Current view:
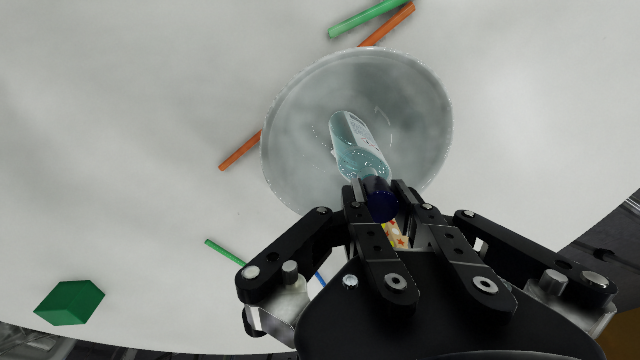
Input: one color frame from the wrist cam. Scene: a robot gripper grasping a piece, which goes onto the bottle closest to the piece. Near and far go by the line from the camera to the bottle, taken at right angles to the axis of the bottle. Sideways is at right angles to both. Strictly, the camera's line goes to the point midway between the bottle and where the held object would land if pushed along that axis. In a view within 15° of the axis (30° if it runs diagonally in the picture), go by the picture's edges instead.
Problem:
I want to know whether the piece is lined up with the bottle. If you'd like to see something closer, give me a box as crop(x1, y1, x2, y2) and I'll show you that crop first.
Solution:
crop(300, 150, 400, 250)
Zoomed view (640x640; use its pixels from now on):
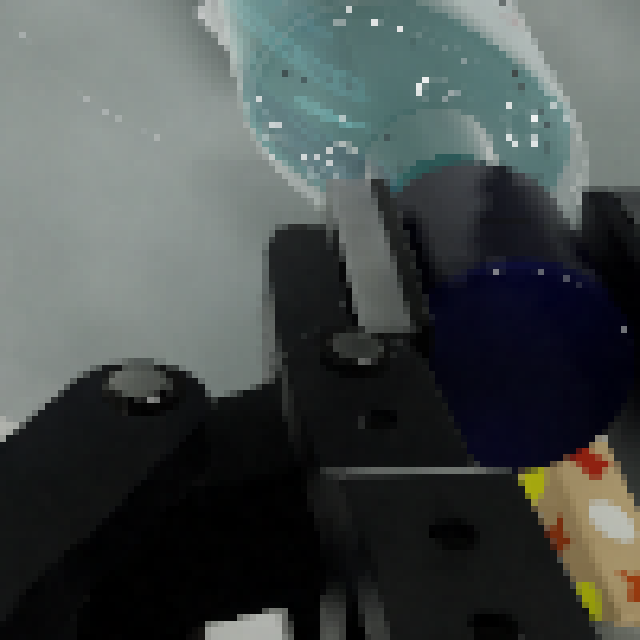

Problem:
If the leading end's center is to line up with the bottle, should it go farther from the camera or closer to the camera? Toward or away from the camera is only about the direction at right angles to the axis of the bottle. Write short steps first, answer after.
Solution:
Leading end at [466, 256], bottle at [428, 161]
Gap along the axis ≈ 13.5 mm
Pushed straight on, it lands at [439, 188]
Its miss has a component of 28.6 px farther from the camera
Scale that way ≈ 6.47 px/mm
Offset = 28.6 / 6.47 = 4.4 mm
=> closer

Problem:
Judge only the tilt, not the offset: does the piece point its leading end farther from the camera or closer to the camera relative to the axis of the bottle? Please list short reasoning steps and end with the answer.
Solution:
Leading end at [466, 256]
20 mm back along its center line: [500, 342]
If it were straight, that would be at [513, 375]
The difference has a component of 31.5 px closer to the camera
At about 6.89 px/mm, that's 31.5 / 6.89 = 4.6 mm
Its tail end leans asin(4.6 / 20) = 13° that way, so its leading end points farther from the camera
=> farther

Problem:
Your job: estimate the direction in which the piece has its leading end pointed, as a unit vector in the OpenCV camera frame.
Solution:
[0.03, -0.40, 0.92]

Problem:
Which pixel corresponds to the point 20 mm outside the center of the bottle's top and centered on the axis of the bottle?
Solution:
[469, 264]

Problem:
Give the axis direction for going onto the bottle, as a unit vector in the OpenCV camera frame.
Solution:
[-0.06, -0.58, 0.81]

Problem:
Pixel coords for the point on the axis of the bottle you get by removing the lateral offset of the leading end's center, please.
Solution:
[455, 229]
